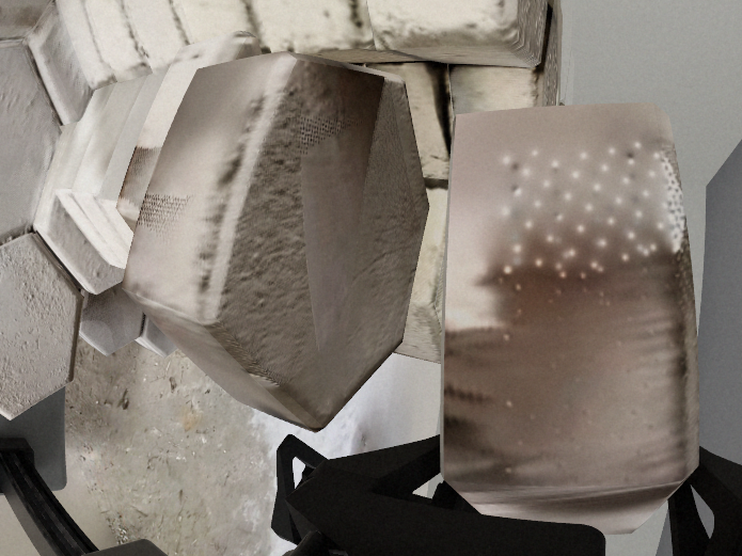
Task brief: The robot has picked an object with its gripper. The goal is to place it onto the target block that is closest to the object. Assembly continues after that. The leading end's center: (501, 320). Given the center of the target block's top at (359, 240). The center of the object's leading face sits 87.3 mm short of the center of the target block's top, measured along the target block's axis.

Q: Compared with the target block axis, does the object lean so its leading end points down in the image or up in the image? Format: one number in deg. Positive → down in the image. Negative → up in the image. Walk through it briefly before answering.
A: Leading end at (501, 320)
50 mm back along its center line: (598, 318)
If it were straight, that would be at (597, 334)
The difference has a component of 16.1 px up in the image
At about 1.97 px/mm, that's 16.1 / 1.97 = 8.2 mm
Its tail end leans asin(8.2 / 50) = 9° that way, so its leading end points down in the image
So: +9
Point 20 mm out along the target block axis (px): (389, 244)
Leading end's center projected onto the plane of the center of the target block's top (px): (353, 295)
